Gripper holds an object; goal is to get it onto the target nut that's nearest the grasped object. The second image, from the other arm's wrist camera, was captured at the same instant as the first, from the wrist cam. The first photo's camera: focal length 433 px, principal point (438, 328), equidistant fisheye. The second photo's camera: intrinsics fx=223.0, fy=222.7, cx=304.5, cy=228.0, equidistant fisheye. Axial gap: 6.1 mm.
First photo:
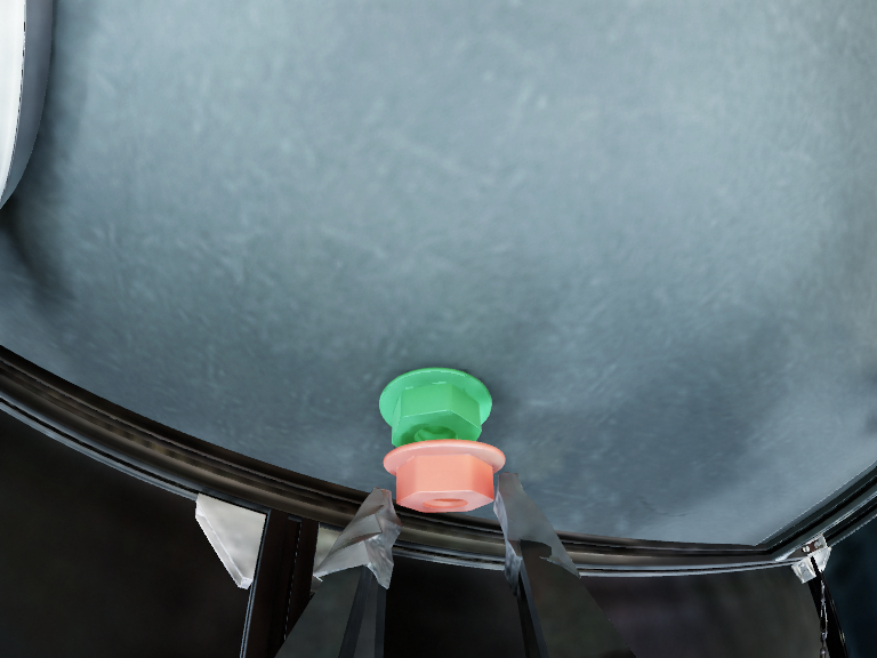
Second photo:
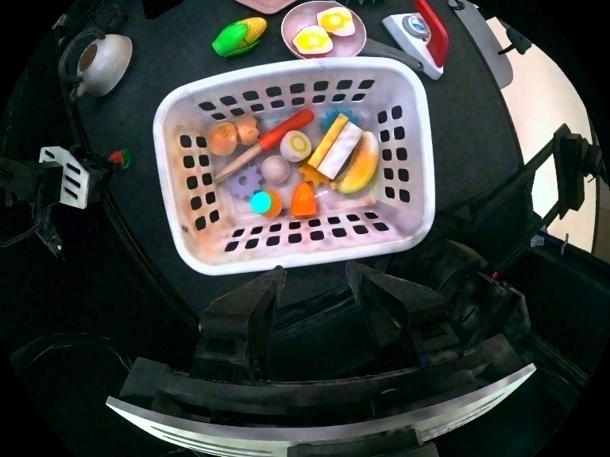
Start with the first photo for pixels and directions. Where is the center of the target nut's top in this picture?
(435, 438)

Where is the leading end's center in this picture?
(444, 460)

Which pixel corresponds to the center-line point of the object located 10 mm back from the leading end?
(445, 494)

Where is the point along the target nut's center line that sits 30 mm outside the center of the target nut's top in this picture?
(436, 535)

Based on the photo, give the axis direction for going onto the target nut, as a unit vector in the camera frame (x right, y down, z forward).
[-0.01, -0.66, 0.75]

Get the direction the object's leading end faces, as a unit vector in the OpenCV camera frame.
[-0.02, -0.80, 0.59]

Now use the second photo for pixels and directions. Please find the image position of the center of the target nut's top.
(119, 159)

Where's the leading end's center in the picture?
(117, 161)

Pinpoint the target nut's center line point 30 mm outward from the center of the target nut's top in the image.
(107, 160)

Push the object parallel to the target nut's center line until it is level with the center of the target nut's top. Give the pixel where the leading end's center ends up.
(120, 161)

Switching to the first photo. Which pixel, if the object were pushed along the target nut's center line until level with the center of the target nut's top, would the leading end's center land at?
(443, 442)

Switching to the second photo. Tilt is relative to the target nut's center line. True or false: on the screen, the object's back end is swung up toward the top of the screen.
False

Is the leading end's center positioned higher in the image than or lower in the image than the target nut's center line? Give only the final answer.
lower

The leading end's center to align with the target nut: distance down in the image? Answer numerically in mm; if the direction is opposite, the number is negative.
-2.9

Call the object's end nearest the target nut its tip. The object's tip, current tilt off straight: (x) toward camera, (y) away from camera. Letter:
x

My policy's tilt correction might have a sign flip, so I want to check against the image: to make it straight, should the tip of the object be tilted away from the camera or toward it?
The tip should be tilted away from the camera.

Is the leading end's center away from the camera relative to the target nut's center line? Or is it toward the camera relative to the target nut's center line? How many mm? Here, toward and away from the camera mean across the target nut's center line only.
toward, 1.4 mm

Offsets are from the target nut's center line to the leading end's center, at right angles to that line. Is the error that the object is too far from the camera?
No
